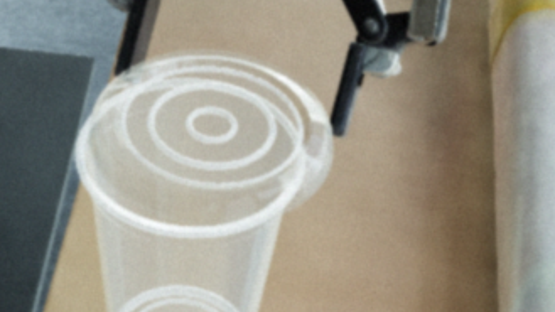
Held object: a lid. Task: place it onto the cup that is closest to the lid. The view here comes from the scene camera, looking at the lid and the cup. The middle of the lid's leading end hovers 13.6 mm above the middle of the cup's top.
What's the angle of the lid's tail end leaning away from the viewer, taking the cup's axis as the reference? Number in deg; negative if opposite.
1

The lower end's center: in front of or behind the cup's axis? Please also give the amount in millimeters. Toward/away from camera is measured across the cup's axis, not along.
in front, 8 mm
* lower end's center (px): [210, 140]
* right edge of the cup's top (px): [305, 157]
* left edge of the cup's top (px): [75, 143]
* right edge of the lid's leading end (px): [332, 149]
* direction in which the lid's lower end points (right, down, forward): [-0.03, 0.76, 0.64]
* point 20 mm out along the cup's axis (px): [192, 113]
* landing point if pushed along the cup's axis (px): [208, 165]
